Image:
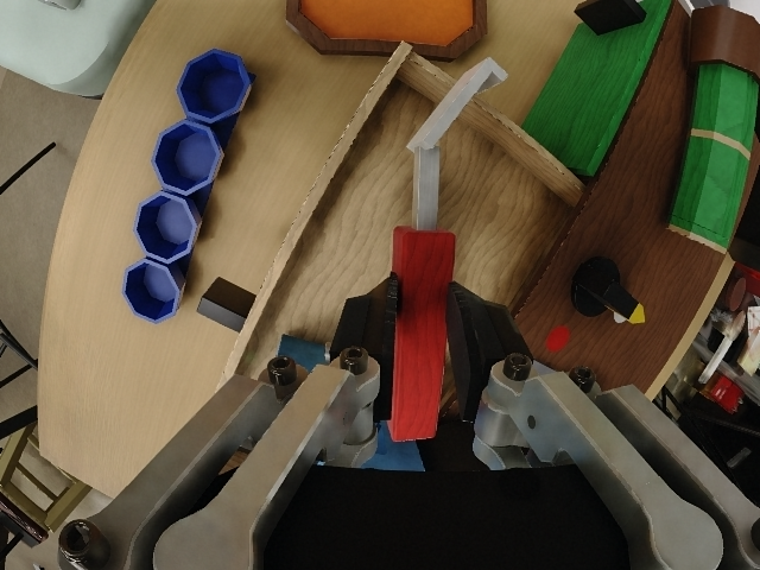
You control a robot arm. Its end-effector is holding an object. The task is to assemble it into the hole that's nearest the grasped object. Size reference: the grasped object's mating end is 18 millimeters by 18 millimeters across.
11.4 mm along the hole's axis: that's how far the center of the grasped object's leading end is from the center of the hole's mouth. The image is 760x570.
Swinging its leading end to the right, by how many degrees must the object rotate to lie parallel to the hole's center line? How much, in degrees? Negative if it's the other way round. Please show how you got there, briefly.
Leading end at [409, 428]
50 mm back along its center line: [418, 317]
If it were straight, that would be at [462, 326]
The difference has a component of 43.9 px to the left
At about 2.74 px/mm, that's 43.9 / 2.74 = 16.0 mm
Its rear end leans asin(16.0 / 50) = 19° that way, so its leading end points to the right
=> -19

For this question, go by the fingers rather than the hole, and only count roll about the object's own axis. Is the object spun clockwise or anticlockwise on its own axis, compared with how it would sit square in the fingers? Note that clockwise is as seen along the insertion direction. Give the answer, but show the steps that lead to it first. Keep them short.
Across its leading end, its midline runs from [388, 430] to [430, 426]
Square in the fingers, that would run from [388, 427] to [431, 429]
So it's rolled about 12° anticlockwise
=> anticlockwise

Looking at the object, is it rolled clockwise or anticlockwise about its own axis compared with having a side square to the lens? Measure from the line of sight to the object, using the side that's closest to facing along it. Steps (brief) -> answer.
Across its leading end, its midline runs from [388, 430] to [430, 426]
Square to the camera, that would run from [388, 426] to [431, 430]
So it's rolled about 16° anticlockwise
=> anticlockwise

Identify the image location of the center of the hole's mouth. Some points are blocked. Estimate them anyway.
[361, 434]

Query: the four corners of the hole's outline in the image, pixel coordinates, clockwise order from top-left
[336, 413], [381, 423], [388, 455], [338, 446]

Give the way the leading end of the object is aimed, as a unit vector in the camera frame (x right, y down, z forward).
[-0.03, 0.96, 0.27]

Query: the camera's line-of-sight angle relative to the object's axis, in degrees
52°

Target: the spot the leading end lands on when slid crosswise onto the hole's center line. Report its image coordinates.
[370, 415]

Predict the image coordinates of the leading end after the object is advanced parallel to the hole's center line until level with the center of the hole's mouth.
[399, 447]
